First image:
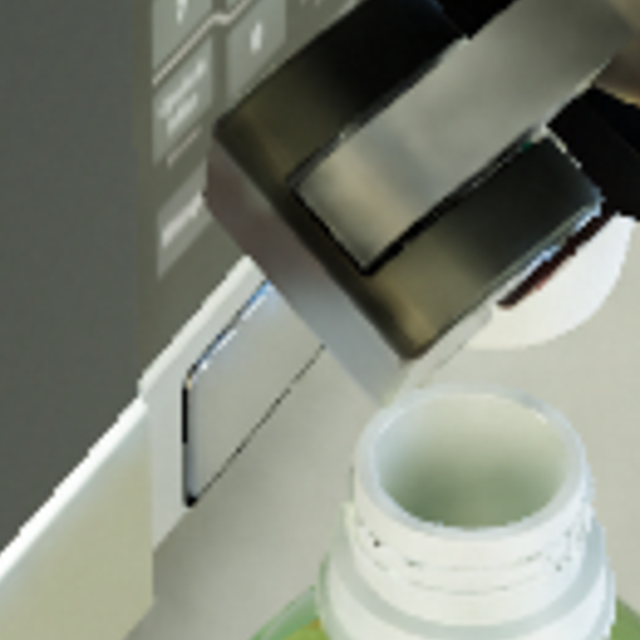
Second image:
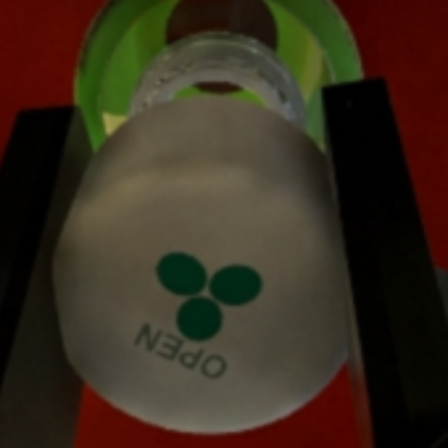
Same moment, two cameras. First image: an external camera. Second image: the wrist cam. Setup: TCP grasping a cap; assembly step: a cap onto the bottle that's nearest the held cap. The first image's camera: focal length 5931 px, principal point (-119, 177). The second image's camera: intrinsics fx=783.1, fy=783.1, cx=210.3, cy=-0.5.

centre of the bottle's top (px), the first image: (469, 460)
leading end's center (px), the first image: (477, 235)
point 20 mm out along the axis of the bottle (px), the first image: (473, 324)
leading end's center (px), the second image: (210, 212)
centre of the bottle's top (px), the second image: (215, 146)
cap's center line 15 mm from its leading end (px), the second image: (203, 295)
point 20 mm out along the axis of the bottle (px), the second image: (213, 180)
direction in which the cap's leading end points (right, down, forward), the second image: [0.05, -0.27, 0.96]
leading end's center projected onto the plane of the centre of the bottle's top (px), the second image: (214, 147)
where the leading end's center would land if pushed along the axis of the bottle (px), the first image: (470, 461)
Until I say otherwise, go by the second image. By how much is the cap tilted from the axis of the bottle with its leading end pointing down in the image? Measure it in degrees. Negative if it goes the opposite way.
-14
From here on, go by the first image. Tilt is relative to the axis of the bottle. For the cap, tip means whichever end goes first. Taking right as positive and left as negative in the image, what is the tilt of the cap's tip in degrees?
-8°
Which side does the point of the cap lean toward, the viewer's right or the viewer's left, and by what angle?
The viewer's left, 8°
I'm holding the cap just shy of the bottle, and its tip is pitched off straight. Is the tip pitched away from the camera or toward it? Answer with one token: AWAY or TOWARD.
AWAY
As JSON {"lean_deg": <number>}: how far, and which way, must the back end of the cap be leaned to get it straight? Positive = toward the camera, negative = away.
{"lean_deg": -11}
